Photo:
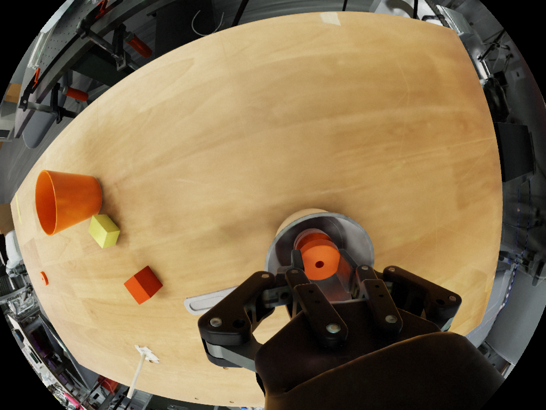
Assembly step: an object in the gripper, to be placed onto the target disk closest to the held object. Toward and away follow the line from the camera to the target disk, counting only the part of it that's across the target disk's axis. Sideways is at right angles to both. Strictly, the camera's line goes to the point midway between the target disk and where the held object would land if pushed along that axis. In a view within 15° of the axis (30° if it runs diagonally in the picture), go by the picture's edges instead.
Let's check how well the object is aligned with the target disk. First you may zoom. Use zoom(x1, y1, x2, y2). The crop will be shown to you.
zoom(280, 210, 380, 310)
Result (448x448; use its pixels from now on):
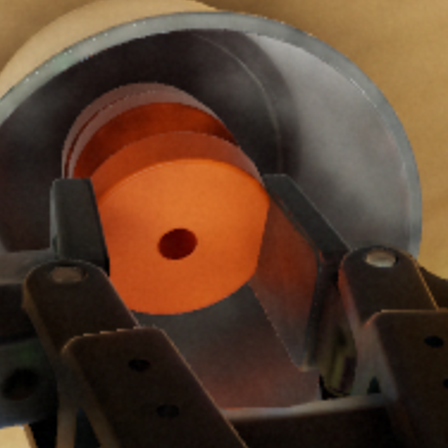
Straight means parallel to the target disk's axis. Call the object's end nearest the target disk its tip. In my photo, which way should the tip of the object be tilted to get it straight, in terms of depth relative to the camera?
Away from the camera
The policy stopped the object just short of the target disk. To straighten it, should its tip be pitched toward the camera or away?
Its tip should be pitched away from the camera.
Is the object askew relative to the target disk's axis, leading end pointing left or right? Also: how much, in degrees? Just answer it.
right, 5.7°
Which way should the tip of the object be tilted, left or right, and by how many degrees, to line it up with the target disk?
Left, 5.7 degrees
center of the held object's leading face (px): (170, 211)
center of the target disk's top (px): (160, 189)
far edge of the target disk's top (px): (193, 260)
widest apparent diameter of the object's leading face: 191 px
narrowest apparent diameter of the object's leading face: 149 px
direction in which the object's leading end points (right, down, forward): [0.03, -0.36, 0.93]
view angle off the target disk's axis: 23.5°
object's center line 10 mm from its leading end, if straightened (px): (180, 232)
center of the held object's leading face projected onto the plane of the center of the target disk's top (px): (160, 188)
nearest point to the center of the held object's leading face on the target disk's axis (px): (171, 211)
